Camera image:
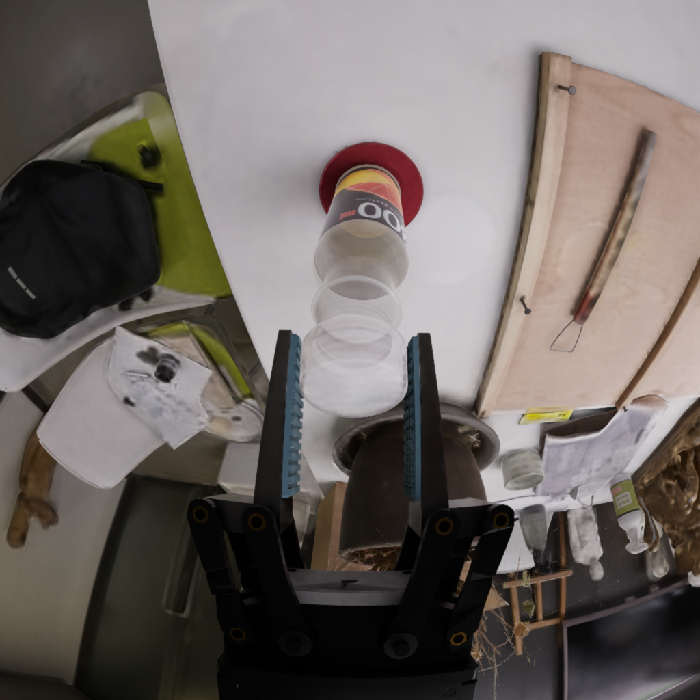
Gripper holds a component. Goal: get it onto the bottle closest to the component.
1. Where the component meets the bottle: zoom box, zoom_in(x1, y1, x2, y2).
zoom_in(280, 250, 460, 430)
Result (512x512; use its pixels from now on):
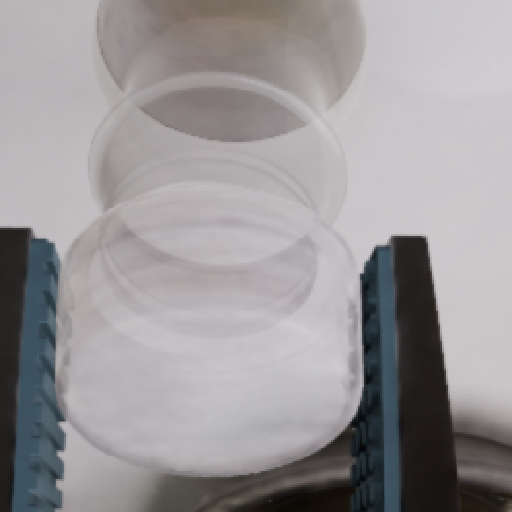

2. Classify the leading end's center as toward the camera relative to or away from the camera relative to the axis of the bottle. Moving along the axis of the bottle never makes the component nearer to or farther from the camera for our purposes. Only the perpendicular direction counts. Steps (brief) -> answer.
Leading end at (209, 286), bottle at (209, 251)
Gap along the axis ≈ 8.8 mm
Pushed straight on, it lands at (213, 243)
Its miss has a component of 8.0 px toward the camera
Scale that way ≈ 4.91 px/mm
Offset = 8.0 / 4.91 = 1.6 mm
Final answer: toward

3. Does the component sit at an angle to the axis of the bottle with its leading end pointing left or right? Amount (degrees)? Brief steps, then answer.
Leading end at (209, 286)
20 mm back along its center line: (209, 405)
If it were straight, that would be at (198, 398)
The difference has a component of 11.4 px right
At about 7.83 px/mm, that's 11.4 / 7.83 = 1.5 mm
Its tail end leans asin(1.5 / 20) = 4° that way, so its leading end points left
Final answer: left, 4°

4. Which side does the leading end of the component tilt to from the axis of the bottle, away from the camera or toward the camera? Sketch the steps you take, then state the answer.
Leading end at (209, 286)
20 mm back along its center line: (209, 405)
If it were straight, that would be at (198, 398)
The difference has a component of 6.9 px away from the camera
At about 4.76 px/mm, that's 6.9 / 4.76 = 1.4 mm
Its tail end leans asin(1.4 / 20) = 4° that way, so its leading end points toward the camera
Final answer: toward

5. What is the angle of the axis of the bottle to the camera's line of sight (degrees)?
44°

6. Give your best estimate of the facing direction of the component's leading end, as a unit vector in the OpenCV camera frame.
[0.01, -0.76, 0.64]
